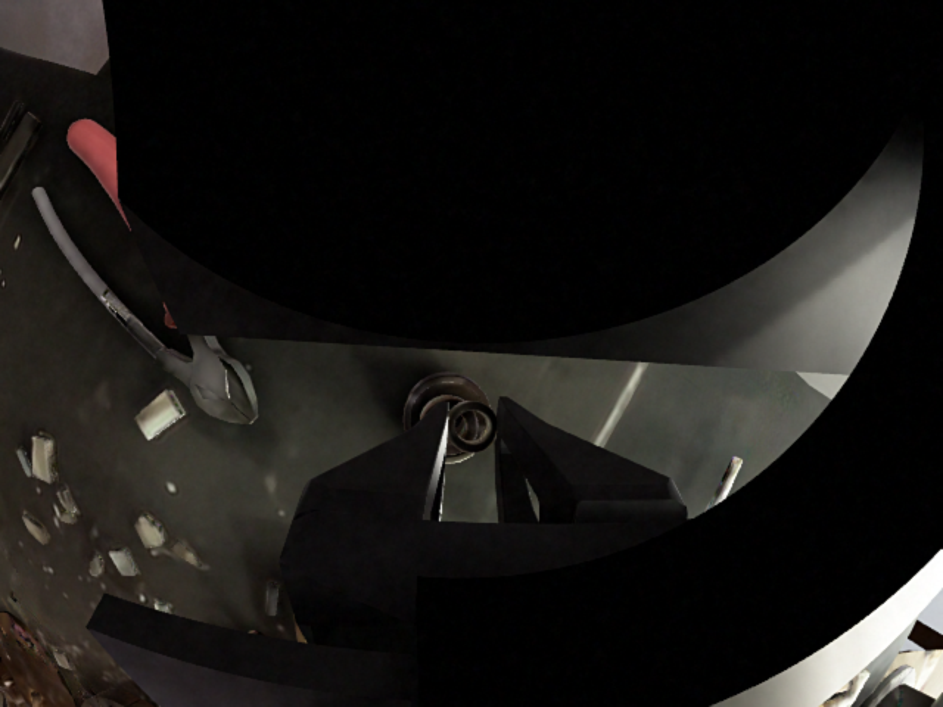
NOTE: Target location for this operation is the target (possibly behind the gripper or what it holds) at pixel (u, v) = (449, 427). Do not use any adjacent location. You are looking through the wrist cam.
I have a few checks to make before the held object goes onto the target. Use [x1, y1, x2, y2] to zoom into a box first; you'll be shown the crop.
[390, 360, 560, 530]
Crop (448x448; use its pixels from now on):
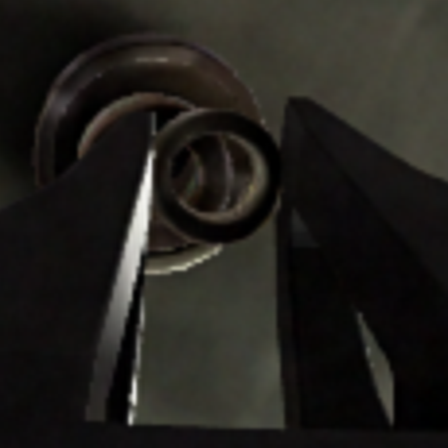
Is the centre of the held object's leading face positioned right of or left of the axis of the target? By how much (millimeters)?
right, 6.7 mm
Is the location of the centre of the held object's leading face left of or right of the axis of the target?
right
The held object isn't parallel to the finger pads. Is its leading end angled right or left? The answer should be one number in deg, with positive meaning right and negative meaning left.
0.0
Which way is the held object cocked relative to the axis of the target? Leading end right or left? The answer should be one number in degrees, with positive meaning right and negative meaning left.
2.9
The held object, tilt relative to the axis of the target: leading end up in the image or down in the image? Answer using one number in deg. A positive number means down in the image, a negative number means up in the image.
9.5
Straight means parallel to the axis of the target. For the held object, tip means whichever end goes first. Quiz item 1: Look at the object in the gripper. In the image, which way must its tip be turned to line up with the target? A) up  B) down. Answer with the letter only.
A
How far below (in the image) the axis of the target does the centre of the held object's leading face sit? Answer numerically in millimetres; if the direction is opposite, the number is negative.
-1.0
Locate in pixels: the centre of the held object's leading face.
(211, 173)
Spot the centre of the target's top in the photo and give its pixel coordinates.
(155, 178)
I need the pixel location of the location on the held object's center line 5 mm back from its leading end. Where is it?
(214, 175)
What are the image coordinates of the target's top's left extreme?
(76, 179)
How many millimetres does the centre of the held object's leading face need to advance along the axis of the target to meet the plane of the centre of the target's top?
Hard to tell from nearly end-on: about 0 to 15 mm. A look from the side would settle it.
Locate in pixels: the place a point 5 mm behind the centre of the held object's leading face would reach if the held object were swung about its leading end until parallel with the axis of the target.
(216, 182)
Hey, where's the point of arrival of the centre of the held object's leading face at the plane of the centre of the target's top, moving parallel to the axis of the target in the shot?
(209, 169)
